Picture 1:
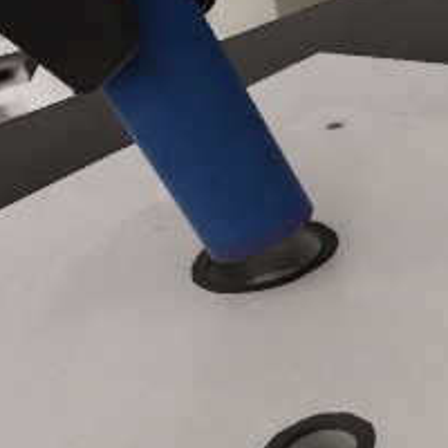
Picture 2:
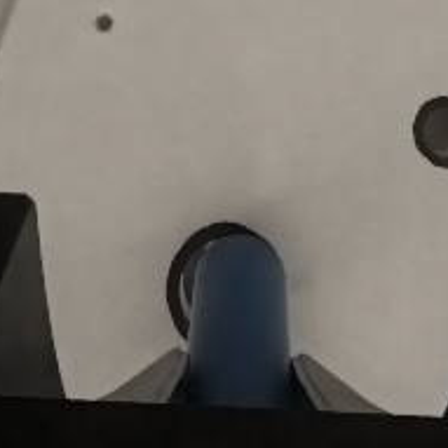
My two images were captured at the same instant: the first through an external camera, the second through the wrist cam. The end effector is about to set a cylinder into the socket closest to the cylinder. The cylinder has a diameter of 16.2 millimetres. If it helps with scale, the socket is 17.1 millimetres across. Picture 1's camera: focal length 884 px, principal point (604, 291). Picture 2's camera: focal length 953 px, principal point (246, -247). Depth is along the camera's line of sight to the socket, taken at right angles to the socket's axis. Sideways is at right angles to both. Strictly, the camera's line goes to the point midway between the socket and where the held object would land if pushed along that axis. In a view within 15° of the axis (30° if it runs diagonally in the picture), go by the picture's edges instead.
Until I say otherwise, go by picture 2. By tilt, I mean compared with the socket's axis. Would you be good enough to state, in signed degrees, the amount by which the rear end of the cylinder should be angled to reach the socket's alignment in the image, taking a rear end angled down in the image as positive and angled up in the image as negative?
-15°
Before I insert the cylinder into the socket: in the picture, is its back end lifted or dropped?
Dropped
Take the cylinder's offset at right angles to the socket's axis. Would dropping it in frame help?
Yes
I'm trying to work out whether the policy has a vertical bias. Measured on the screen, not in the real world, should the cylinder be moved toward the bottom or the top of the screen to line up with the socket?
Bottom
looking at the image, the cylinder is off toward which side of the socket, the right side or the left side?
the right side
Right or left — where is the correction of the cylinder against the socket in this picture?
Left
